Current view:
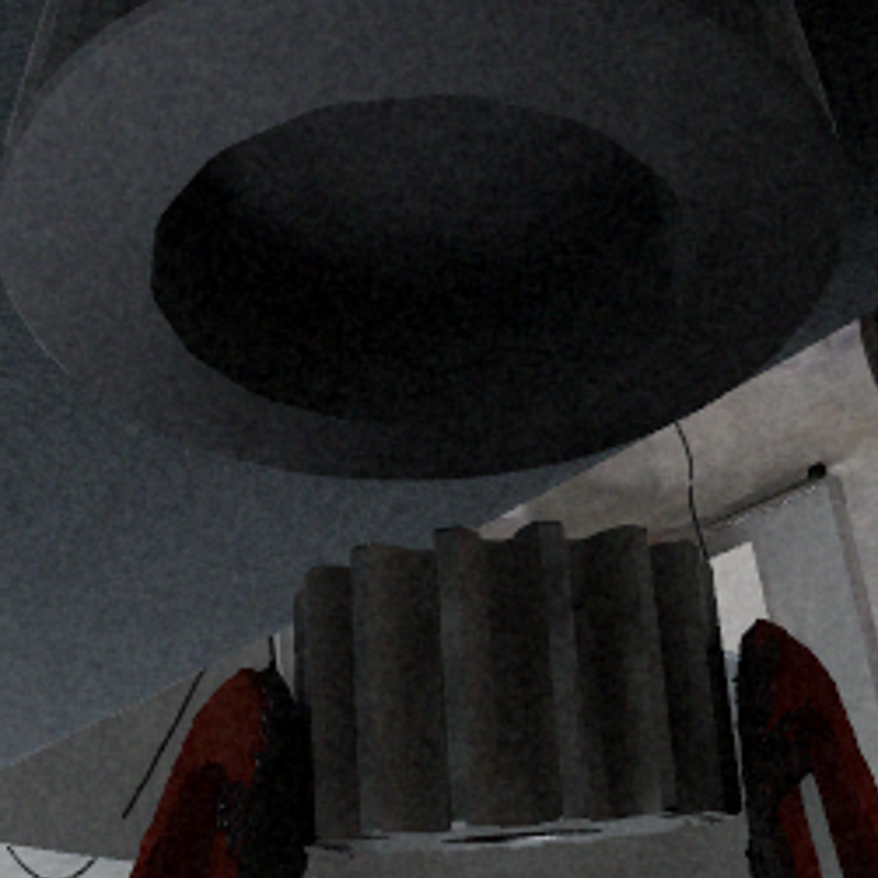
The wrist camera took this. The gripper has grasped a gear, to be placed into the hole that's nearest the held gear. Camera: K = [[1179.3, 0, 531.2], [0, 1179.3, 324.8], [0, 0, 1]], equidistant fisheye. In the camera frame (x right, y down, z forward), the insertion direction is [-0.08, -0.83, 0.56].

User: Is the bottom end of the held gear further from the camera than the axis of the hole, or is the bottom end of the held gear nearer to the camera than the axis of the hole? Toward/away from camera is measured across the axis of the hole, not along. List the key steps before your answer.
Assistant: Leading end at (503, 586), hole at (422, 290)
Gap along the axis ≈ 11.3 mm
Pushed straight in, it lands at (496, 487)
Its miss has a component of 197.7 px further from the camera
Scale that way ≈ 5.44 px/mm
Offset = 197.7 / 5.44 = 36.3 mm
Answer: Further
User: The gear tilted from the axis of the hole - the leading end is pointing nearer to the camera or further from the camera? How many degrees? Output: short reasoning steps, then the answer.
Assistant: If it were straight, the gear would be seen about 69° from end-on
It's seen about 75° from end-on
Its tail end leans 75 - 69 = 6° further from the camera, so its leading end points nearer to the camera
Answer: Nearer, 6 degrees
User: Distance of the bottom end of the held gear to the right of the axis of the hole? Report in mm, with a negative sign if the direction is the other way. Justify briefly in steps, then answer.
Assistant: Leading end at (503, 586), hole at (422, 290)
Gap along the axis ≈ 11.3 mm
Pushed straight in, it lands at (496, 487)
Its miss has a component of 61.7 px to the right
Scale that way ≈ 10.79 px/mm
Offset = 61.7 / 10.79 = 5.7 mm
Answer: 5.7
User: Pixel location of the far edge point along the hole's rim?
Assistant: (435, 424)
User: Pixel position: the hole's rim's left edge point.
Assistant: (155, 304)
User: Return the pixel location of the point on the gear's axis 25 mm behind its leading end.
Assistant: (521, 831)
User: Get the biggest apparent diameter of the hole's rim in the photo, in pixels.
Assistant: 546 px
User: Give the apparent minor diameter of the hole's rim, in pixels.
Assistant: 326 px
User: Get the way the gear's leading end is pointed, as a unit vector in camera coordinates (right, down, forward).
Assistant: [-0.08, -0.88, 0.47]
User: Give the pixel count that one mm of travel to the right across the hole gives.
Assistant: 12.5
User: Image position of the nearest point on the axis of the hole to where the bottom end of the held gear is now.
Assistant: (426, 412)
